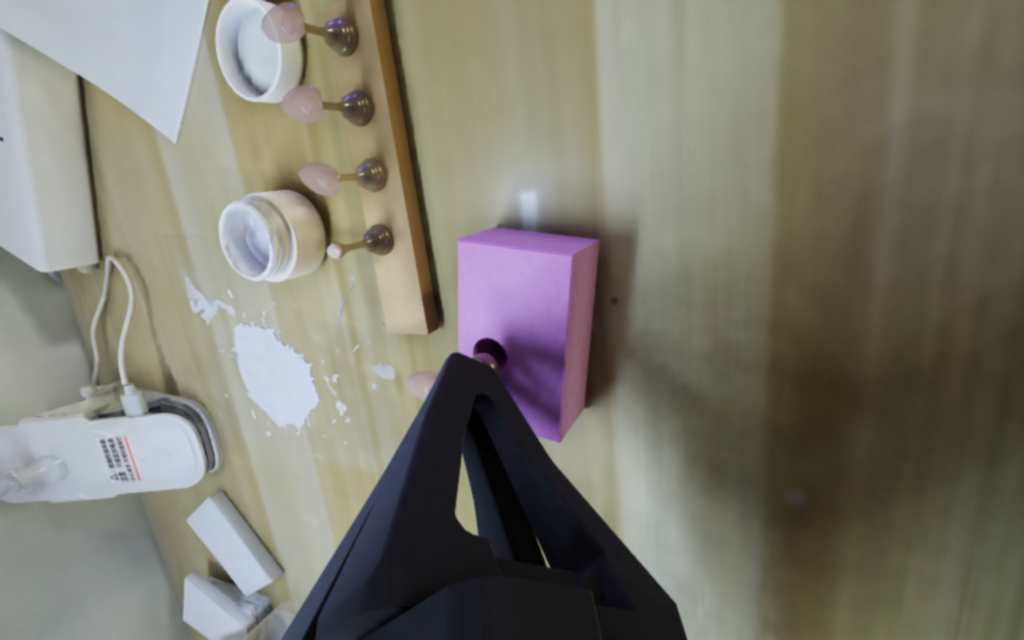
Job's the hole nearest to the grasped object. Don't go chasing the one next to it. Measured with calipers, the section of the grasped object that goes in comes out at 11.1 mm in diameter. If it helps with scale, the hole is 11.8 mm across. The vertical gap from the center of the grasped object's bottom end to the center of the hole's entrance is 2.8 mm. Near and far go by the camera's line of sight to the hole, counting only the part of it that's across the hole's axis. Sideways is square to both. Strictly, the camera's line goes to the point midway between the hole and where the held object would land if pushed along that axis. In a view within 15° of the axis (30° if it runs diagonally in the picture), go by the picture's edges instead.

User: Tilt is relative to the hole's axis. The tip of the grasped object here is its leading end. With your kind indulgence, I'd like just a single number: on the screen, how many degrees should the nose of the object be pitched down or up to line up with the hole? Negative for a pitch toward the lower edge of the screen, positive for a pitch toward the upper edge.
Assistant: +14.0°

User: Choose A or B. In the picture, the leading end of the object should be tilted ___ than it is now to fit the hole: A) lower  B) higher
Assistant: B

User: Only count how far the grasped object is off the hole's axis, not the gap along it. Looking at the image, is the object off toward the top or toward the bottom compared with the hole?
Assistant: It's off toward the bottom of the image.

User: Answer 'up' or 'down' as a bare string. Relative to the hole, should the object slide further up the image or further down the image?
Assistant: up

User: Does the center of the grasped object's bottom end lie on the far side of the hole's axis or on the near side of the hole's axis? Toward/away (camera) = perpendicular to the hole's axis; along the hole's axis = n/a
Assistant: Far side

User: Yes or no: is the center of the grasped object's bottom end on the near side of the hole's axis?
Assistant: No

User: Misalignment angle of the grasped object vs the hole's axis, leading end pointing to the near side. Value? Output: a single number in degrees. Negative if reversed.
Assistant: 0.3

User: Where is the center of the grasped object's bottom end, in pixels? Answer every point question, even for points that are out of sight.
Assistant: (485, 370)

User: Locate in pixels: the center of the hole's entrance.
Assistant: (489, 356)

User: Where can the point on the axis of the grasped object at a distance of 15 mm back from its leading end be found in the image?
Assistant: (453, 380)

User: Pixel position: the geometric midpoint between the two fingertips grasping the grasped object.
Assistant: (464, 372)

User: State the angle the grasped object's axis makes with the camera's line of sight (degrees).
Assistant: 40.1°

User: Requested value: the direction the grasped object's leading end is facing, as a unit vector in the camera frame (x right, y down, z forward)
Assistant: [0.58, -0.10, 0.81]

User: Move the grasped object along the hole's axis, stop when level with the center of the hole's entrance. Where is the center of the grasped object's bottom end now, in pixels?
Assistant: (490, 367)
